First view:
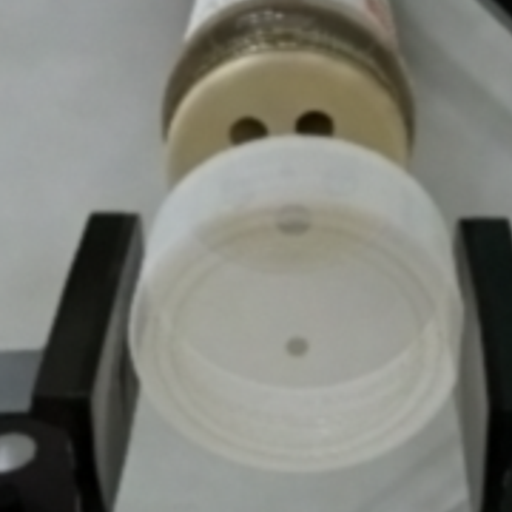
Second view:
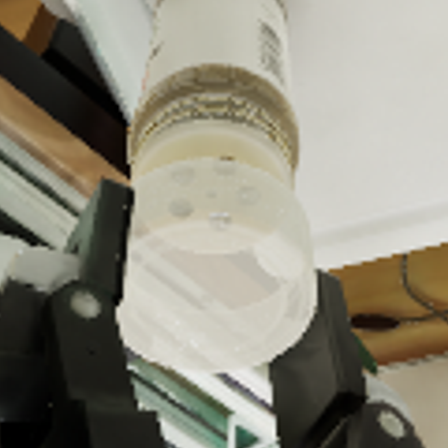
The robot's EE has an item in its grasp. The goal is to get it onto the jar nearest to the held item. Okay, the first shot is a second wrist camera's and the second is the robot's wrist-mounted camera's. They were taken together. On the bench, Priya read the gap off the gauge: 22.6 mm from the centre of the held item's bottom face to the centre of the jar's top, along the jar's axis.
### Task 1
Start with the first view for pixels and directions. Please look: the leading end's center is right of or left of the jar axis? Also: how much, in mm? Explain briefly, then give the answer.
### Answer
Leading end at [299, 272], jar at [286, 172]
Gap along the axis ≈ 22.6 mm
Pushed straight on, it lands at [301, 197]
Its miss has a component of 15.9 px right
Scale that way ≈ 6.23 px/mm
Offset = 15.9 / 6.23 = 2.6 mm
Answer: Right, 2.6 mm
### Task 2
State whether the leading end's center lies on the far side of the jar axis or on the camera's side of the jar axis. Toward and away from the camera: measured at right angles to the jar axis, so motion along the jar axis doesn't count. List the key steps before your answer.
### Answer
The first view: leading end at [299, 272], jar at [286, 172]
The second view: leading end at [208, 241], jar at [211, 194]
Let g be the gap along the axis, d the offset away from the first view's camera, and s the offset to the right in the first view
s ≈ 2.5 mm
In the first view it looks 14.1 mm out along the axis: 0.45 g + 0.89 d - 0.01 s = 14.1
In the second view it looks 10.0 mm out along the axis: 0.62 g - 0.69 d - 0.37 s = 10.0
Solving: g = 22.6 mm, d = 4.5 mm
Answer: Far side
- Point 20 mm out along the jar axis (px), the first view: [283, 235]
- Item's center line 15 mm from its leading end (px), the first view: [297, 334]
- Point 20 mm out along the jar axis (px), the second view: [209, 250]
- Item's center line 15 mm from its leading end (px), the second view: [207, 290]
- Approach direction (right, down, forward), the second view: [0.04, -0.57, 0.82]
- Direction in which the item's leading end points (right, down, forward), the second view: [0.03, -0.56, 0.83]
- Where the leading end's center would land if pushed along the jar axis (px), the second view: [211, 177]
